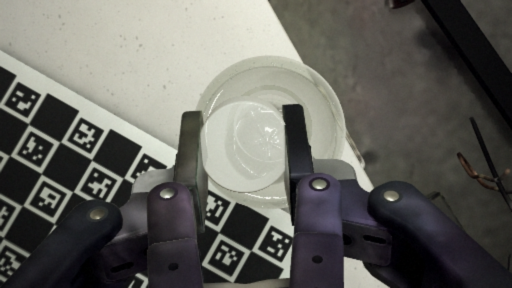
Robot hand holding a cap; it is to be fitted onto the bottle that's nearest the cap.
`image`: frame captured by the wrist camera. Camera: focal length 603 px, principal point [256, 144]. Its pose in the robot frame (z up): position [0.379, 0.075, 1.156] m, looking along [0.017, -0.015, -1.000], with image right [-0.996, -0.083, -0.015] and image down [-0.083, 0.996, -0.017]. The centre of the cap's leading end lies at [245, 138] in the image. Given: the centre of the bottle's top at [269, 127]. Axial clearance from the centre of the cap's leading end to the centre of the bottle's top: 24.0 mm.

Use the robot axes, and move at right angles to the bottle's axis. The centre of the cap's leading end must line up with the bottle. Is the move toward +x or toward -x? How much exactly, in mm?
-x, 8.0 mm
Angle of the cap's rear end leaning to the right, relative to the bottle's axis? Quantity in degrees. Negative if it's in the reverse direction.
1
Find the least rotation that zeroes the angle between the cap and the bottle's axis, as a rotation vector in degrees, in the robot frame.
[11, 2, 0]
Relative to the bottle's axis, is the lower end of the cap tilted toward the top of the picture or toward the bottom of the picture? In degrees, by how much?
Up, 11 degrees
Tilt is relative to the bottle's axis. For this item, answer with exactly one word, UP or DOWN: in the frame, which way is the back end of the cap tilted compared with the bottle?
DOWN
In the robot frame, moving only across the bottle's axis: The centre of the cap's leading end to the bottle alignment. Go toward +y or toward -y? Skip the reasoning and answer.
-y
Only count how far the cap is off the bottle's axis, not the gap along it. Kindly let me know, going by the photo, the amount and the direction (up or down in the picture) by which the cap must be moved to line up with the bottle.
Up, 4.7 mm
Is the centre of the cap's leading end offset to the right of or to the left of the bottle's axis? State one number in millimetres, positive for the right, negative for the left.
-8.4
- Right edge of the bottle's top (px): [312, 127]
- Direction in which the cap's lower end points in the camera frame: [-0.01, -0.18, 0.98]
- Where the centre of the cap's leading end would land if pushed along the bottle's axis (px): [247, 140]
